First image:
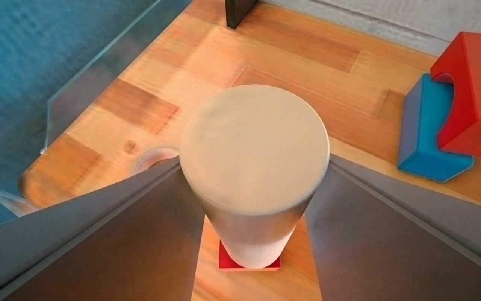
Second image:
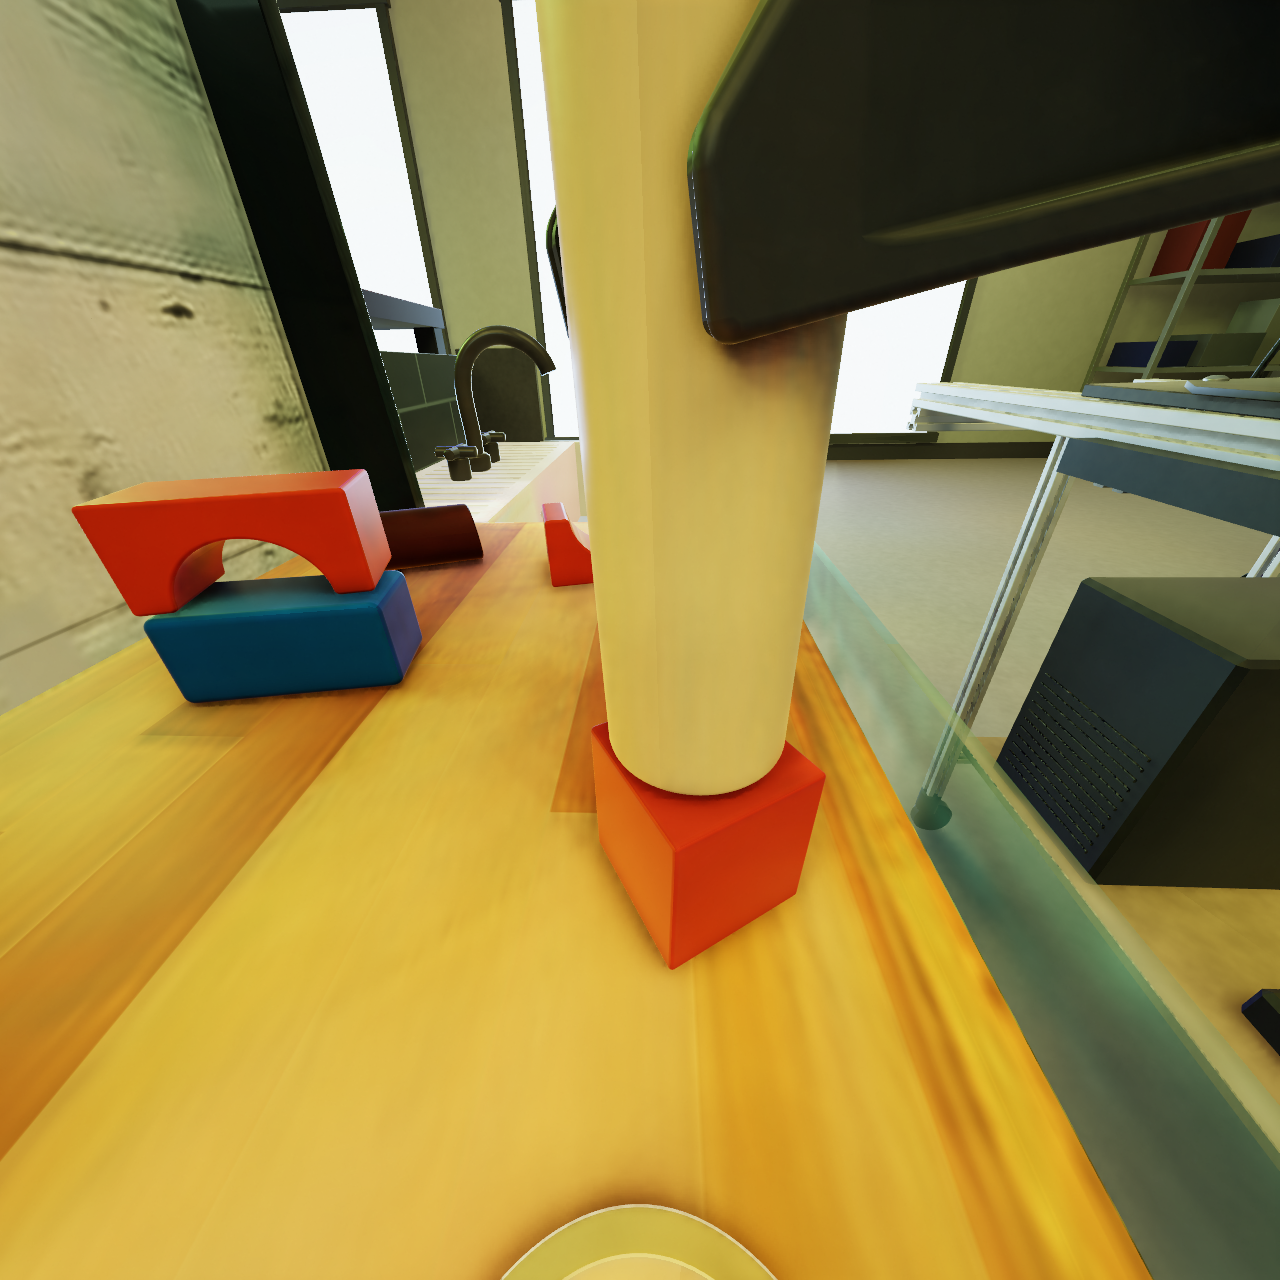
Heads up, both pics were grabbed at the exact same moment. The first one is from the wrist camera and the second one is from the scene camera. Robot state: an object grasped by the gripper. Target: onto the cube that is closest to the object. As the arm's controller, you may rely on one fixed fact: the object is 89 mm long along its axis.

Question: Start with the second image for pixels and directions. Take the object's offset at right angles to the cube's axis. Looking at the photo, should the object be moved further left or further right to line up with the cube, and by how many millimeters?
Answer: Further right, 1 mm

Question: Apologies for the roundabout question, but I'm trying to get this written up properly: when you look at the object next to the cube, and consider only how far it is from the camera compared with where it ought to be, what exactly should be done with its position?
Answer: Move it closer to the camera

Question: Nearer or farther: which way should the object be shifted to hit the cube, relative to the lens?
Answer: Nearer

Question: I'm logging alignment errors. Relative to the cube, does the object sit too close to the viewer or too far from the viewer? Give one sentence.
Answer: It sits too far from the viewer.
